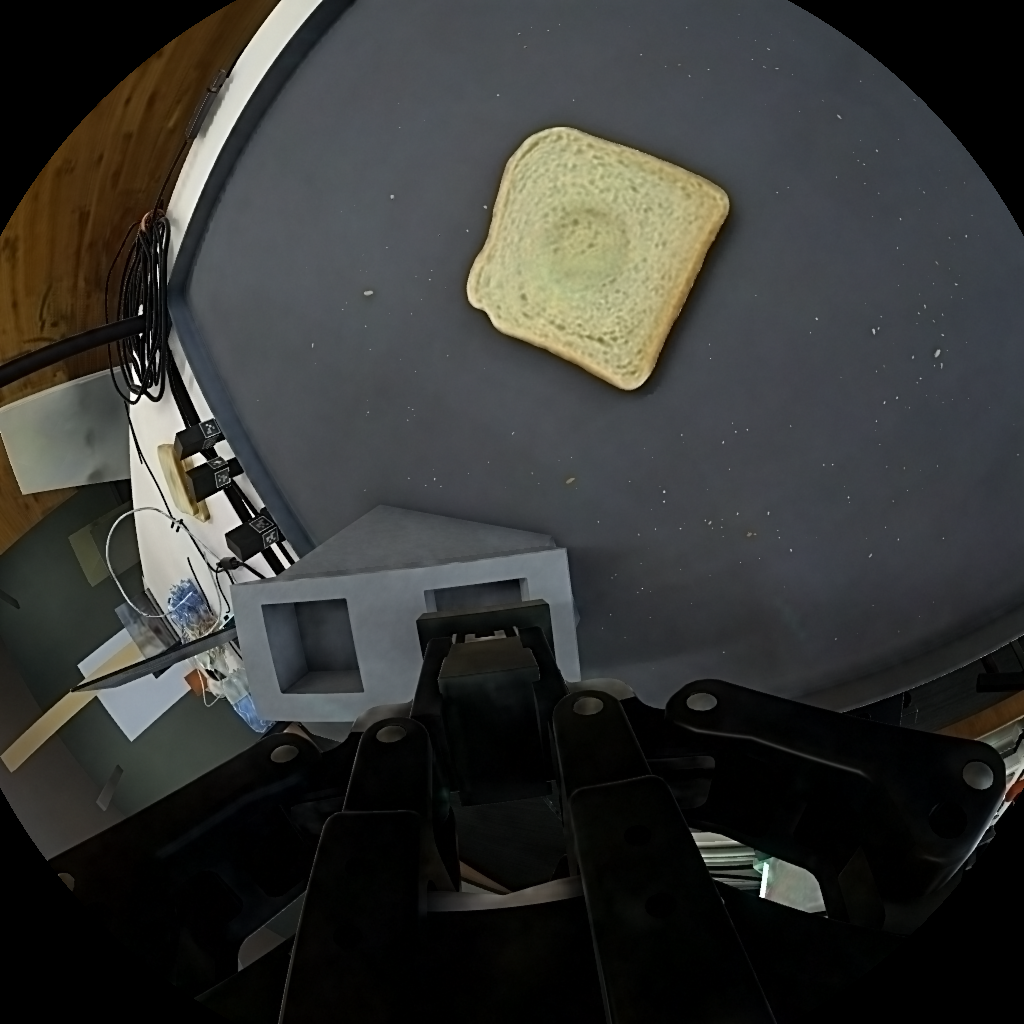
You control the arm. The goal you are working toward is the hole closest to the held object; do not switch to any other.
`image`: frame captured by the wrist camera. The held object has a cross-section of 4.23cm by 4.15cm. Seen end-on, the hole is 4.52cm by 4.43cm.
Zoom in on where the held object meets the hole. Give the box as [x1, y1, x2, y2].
[300, 560, 610, 870]
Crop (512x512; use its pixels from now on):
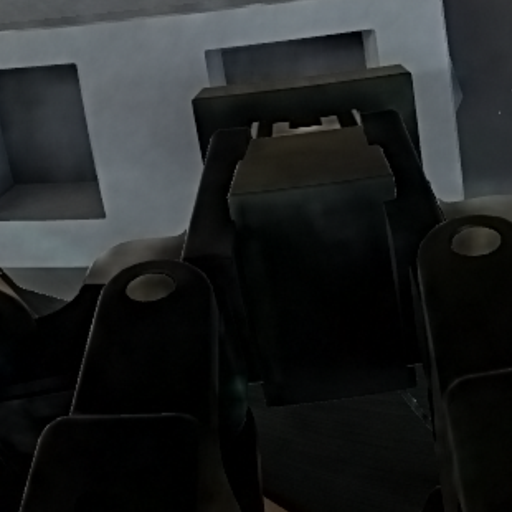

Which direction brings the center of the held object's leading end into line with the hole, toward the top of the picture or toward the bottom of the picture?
Up

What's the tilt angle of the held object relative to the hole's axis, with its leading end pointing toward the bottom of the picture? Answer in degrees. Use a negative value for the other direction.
+1

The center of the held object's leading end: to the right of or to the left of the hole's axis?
Right

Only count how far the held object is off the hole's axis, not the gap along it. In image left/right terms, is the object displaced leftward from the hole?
No

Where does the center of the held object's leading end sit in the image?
(315, 170)

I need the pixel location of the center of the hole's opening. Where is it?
(301, 122)

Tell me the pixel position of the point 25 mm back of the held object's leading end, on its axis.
(319, 210)

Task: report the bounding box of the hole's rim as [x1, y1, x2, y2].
[204, 28, 396, 209]

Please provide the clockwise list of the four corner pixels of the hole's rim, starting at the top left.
(204, 49), (376, 28), (396, 187), (230, 209)

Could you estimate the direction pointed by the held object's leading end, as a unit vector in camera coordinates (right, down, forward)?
[-0.08, 0.09, 0.99]

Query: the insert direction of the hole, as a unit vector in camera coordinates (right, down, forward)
[-0.09, 0.07, 0.99]

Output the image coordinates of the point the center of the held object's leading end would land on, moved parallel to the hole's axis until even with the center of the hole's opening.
(309, 130)

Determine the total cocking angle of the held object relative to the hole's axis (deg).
1°
